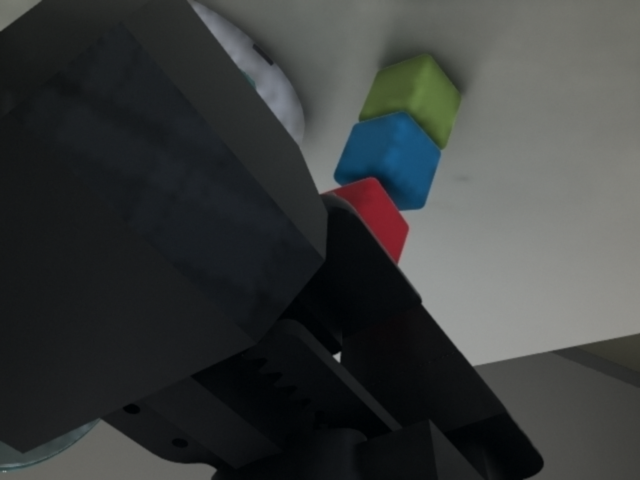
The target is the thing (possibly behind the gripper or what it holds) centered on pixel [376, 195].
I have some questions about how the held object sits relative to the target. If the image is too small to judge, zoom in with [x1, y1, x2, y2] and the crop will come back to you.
[280, 130, 450, 300]
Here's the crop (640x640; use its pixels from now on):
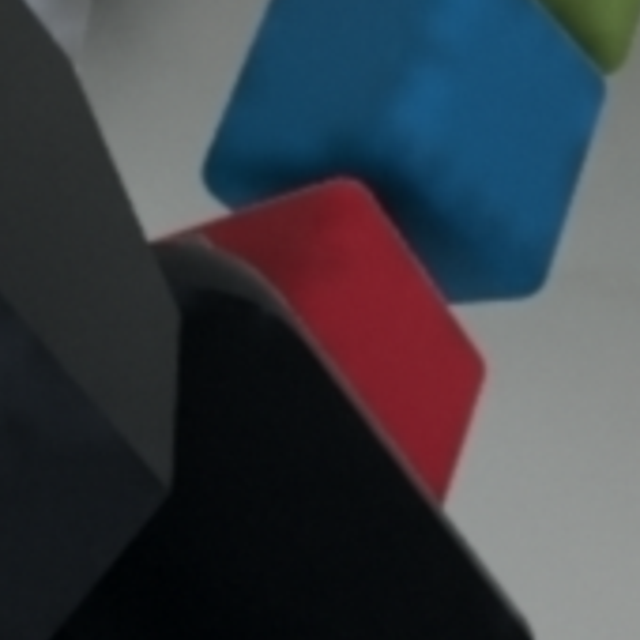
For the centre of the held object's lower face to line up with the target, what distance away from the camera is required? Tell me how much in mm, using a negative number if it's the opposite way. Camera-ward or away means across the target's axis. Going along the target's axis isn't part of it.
5.2
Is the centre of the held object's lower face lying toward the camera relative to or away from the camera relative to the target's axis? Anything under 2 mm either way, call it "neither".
toward
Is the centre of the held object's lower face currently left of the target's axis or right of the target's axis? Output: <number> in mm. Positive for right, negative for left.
-2.7
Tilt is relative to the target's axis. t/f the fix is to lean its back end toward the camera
false
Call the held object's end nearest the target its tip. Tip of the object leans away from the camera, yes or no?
Yes
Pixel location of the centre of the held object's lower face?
[312, 299]
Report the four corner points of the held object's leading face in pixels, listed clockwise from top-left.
[130, 237], [360, 161], [499, 362], [271, 417]
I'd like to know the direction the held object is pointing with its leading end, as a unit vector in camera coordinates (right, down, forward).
[0.34, -0.71, 0.62]
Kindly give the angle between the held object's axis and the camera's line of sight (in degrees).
47°
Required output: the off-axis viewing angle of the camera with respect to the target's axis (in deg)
63°
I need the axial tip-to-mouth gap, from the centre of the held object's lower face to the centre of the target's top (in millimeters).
9.4 mm
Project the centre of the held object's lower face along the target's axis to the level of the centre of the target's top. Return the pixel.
[345, 212]
